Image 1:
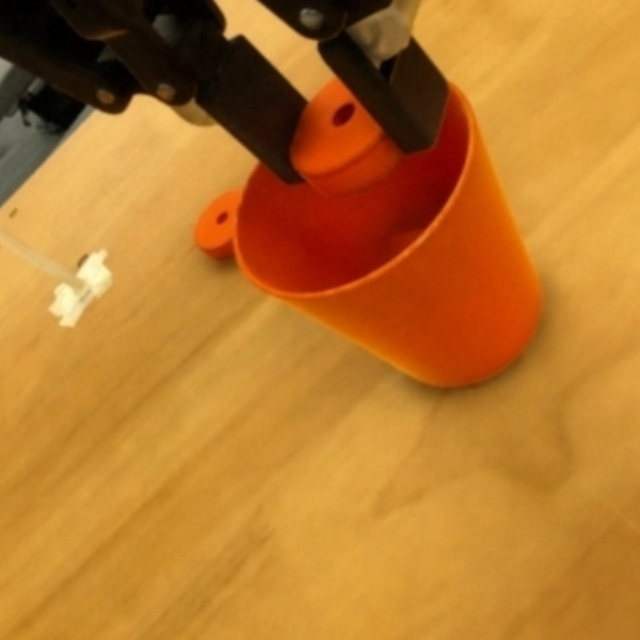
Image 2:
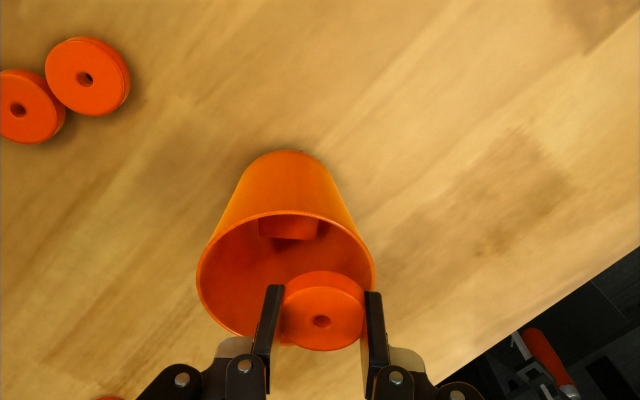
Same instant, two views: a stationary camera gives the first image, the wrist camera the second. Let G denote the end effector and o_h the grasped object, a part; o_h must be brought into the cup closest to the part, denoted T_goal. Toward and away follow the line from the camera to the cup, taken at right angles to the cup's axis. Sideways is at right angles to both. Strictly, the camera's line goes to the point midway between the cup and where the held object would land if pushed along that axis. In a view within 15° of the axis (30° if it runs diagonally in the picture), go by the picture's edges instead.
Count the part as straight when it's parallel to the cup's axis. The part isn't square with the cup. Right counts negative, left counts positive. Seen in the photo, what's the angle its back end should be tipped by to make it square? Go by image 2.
-6°
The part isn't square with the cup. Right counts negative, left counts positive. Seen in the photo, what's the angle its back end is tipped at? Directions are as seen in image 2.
6°
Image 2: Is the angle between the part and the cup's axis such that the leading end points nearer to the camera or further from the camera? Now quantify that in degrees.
0°
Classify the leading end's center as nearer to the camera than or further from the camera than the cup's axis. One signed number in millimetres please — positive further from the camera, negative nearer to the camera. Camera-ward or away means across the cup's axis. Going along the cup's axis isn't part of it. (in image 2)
0.3
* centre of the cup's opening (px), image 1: (342, 176)
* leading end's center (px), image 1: (367, 139)
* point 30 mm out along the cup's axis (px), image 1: (281, 106)
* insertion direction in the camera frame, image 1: [0.57, 0.53, 0.64]
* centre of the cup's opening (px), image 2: (286, 285)
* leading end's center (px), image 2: (322, 303)
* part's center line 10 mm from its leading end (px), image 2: (322, 321)
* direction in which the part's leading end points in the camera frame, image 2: [0.03, -0.53, 0.85]
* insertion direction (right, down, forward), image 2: [-0.07, -0.52, 0.85]
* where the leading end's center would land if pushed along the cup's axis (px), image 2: (320, 284)
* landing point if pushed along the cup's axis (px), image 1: (389, 166)
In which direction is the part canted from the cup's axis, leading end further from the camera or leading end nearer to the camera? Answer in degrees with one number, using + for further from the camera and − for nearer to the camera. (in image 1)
-3
